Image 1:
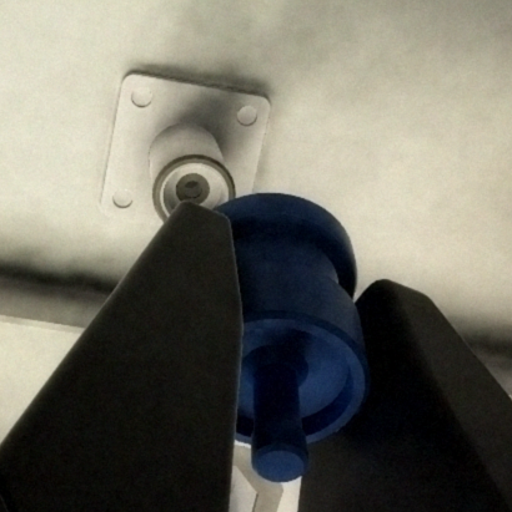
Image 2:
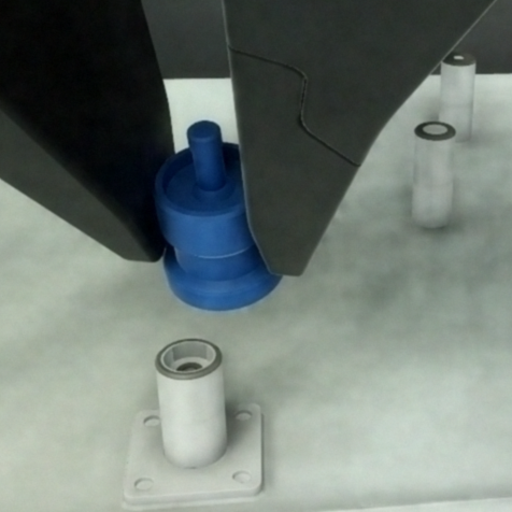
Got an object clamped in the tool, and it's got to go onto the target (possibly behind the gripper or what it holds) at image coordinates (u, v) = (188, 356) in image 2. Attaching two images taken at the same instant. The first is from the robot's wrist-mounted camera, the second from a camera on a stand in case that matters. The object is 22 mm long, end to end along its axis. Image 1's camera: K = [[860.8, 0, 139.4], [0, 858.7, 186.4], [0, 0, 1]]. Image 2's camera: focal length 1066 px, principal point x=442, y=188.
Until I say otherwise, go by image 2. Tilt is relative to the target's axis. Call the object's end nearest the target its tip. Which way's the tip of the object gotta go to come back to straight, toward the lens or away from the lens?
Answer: Toward
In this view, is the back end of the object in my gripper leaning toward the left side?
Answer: Yes
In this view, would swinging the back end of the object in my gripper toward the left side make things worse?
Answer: Yes
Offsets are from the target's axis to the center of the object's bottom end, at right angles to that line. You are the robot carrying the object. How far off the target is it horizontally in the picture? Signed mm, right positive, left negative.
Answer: +5 mm
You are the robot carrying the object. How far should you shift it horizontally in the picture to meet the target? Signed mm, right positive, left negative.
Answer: -5 mm
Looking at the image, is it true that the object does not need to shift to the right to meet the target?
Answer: Yes
